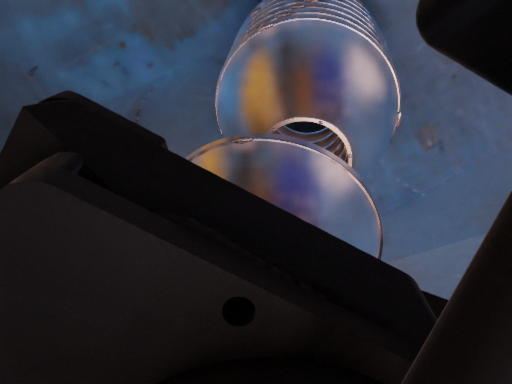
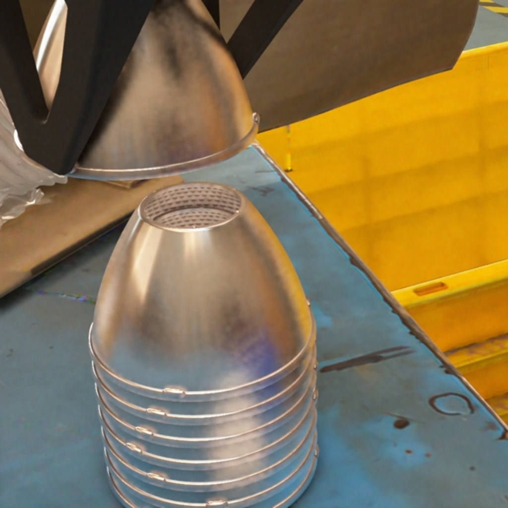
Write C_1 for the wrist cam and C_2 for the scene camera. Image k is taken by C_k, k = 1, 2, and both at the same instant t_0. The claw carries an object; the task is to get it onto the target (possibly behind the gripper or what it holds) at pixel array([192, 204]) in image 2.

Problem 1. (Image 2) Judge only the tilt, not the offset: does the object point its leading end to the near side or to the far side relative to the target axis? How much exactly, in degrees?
Near side, 1°
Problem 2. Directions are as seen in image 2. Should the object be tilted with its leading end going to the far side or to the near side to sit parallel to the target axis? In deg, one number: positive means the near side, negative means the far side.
-1
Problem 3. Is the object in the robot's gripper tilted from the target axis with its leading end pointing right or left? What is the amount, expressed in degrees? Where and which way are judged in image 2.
Left, 1°
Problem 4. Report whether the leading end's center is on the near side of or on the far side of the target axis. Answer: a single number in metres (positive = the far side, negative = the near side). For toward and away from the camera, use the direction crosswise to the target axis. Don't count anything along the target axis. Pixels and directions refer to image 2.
+0.0140
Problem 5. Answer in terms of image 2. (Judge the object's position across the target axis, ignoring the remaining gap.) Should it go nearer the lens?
Yes
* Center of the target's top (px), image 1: (303, 162)
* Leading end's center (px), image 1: (266, 237)
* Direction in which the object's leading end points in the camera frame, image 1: [0.12, -0.51, 0.85]
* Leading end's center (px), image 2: (137, 132)
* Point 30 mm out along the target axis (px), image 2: (185, 107)
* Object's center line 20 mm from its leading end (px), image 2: (131, 66)
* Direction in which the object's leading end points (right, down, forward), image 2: [0.02, 0.88, 0.47]
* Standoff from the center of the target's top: 0.0182 m
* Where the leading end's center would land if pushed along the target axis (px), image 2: (142, 188)
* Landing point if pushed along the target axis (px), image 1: (270, 205)
